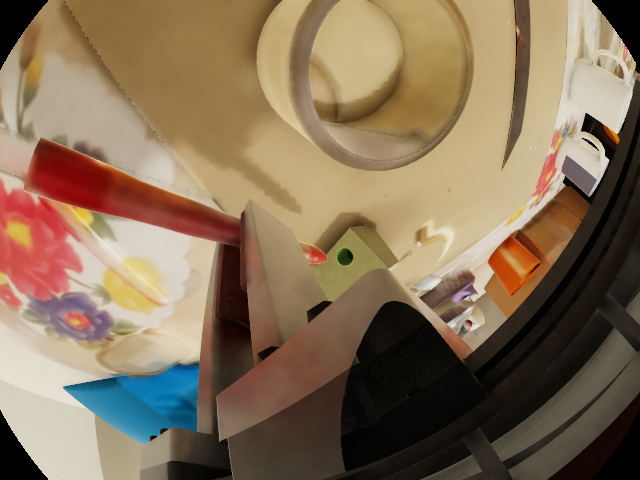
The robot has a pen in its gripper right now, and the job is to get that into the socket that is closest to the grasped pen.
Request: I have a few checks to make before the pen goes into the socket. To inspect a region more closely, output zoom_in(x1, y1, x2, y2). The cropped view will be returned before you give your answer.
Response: zoom_in(280, 210, 380, 310)
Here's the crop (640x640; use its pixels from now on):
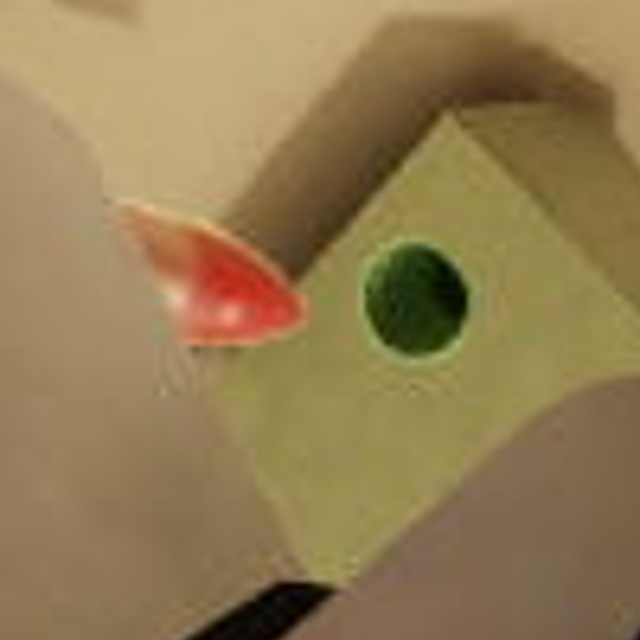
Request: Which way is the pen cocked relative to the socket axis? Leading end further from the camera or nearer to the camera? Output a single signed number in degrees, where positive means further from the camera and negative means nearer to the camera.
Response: +9
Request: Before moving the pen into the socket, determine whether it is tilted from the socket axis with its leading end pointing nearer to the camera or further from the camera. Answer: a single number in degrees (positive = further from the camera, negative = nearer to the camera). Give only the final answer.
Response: +9
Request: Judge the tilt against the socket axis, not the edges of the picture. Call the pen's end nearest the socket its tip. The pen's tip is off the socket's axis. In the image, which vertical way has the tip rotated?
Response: Down
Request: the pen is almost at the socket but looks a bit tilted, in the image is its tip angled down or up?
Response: its tip is angled down.
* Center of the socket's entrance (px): (414, 301)
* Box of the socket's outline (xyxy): [364, 244, 467, 357]
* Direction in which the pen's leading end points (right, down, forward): [0.43, 0.19, 0.89]
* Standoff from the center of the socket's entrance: 32.0 mm
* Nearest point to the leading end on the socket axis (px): (282, 345)
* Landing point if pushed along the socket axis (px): (420, 272)
